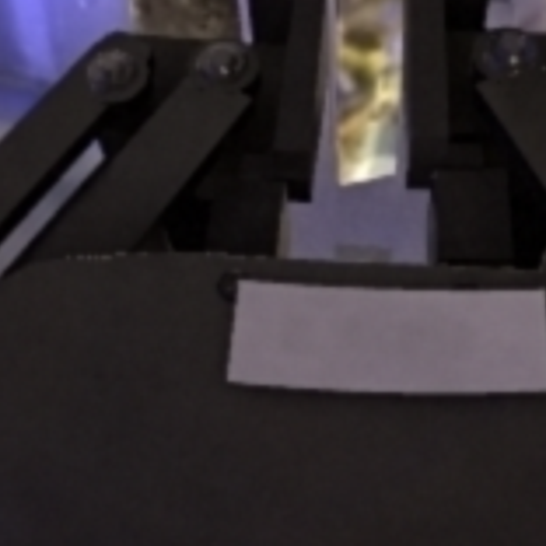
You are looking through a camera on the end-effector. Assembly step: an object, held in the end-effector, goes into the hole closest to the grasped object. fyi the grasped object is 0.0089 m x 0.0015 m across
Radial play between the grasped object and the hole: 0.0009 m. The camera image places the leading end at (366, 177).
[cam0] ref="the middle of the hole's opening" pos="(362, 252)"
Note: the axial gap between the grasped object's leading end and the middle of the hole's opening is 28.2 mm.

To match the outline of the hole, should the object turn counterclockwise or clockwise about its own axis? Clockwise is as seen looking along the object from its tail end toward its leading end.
Clockwise
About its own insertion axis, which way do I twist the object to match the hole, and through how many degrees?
Clockwise, through 25 degrees.
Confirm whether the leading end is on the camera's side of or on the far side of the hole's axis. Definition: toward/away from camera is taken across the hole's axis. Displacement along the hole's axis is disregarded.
Camera's side
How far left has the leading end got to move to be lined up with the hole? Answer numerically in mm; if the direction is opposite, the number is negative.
+1.3
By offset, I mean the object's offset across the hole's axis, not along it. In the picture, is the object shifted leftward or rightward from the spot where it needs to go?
It's shifted rightward.
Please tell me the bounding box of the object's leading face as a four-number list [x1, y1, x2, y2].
[337, 168, 395, 186]
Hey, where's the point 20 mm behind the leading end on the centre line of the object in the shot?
(368, 79)
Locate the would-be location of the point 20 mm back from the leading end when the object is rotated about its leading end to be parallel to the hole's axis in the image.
(362, 79)
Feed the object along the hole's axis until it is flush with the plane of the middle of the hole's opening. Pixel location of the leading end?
(371, 280)
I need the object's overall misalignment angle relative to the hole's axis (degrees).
2
